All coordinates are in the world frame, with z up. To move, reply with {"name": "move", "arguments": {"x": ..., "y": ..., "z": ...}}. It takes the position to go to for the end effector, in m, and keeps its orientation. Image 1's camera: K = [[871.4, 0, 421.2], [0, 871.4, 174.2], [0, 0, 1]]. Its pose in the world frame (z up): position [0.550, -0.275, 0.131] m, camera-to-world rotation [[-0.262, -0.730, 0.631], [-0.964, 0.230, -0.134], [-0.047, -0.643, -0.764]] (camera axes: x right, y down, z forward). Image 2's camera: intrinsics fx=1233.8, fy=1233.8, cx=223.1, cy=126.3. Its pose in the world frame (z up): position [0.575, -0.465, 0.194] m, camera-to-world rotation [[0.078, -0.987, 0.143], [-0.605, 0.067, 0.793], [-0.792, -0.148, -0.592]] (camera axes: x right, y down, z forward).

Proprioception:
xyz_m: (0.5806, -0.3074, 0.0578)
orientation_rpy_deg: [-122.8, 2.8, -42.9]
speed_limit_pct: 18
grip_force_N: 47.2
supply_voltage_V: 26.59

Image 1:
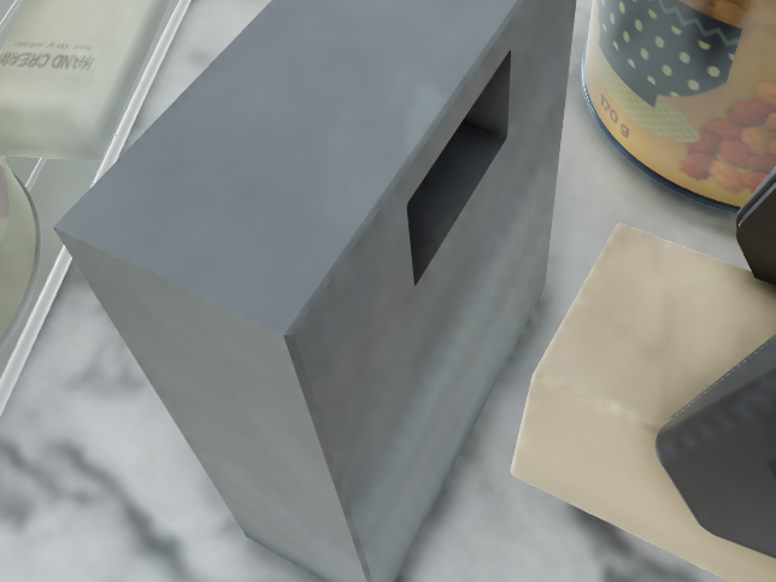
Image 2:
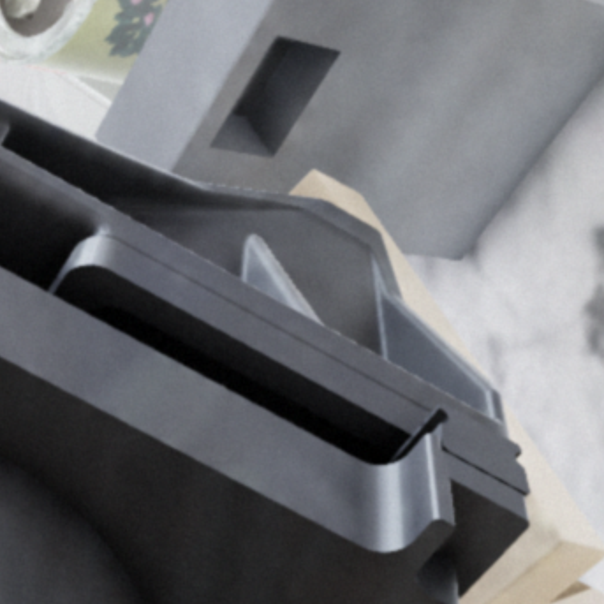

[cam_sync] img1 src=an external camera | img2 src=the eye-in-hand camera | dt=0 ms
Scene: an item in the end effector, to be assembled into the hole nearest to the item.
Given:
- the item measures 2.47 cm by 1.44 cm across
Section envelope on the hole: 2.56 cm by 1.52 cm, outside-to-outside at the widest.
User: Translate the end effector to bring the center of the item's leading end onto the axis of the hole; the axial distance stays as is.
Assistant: {"name": "move", "arguments": {"x": 0.5911, "y": -0.3172, "z": 0.0603}}
